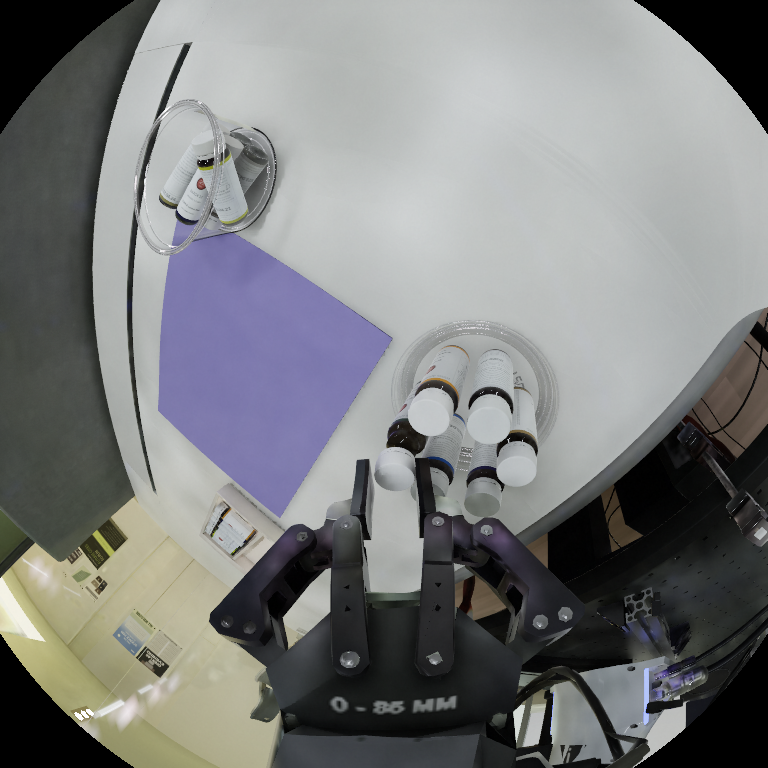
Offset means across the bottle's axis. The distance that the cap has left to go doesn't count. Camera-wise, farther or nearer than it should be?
Farther

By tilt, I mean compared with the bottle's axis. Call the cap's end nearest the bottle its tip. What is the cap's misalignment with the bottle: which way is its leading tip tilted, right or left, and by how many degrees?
Left, 14 degrees

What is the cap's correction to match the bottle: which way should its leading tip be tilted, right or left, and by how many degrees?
Right, 14 degrees
